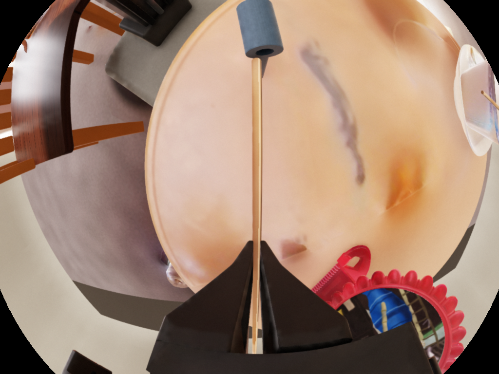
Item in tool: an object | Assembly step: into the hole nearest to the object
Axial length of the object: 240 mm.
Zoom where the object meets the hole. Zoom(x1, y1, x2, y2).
zoom(210, 10, 310, 110)
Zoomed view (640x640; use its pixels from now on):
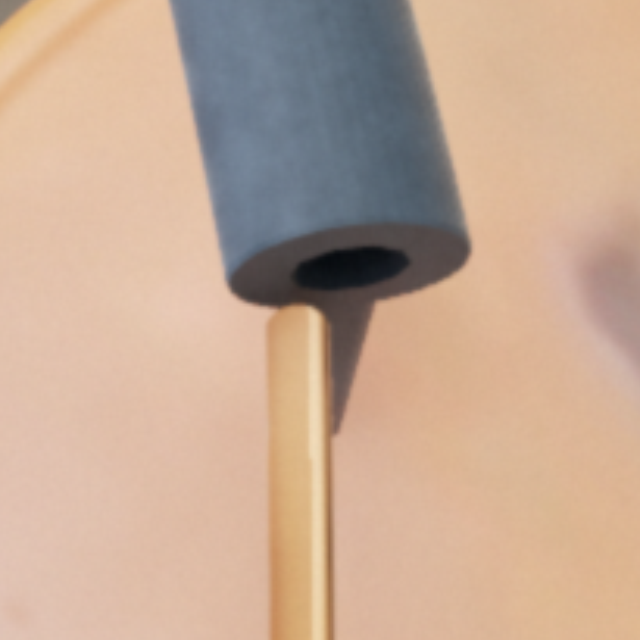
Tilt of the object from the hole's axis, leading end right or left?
right
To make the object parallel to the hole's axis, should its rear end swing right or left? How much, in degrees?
right, 8°
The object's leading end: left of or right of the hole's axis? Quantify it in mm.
left, 5.3 mm
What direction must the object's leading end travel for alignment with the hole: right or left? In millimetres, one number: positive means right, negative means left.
5.3
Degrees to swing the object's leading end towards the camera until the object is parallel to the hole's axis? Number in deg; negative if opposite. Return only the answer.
11
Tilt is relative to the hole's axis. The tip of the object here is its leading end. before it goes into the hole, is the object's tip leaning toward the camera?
no
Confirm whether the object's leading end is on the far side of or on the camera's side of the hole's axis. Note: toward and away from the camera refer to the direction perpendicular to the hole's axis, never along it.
far side
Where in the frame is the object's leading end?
(297, 316)
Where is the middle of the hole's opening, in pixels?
(349, 269)
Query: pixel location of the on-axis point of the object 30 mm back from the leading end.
(301, 618)
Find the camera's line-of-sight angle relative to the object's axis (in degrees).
60°
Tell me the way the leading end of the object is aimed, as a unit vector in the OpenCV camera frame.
[0.00, -0.99, -0.17]
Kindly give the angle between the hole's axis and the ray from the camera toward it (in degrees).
69°
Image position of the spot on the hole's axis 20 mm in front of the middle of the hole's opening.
(390, 480)
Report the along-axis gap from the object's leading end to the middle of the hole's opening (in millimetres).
1.8 mm
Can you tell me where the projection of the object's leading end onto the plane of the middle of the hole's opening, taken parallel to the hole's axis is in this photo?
(294, 298)
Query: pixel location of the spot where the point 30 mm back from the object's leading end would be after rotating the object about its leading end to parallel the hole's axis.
(353, 625)
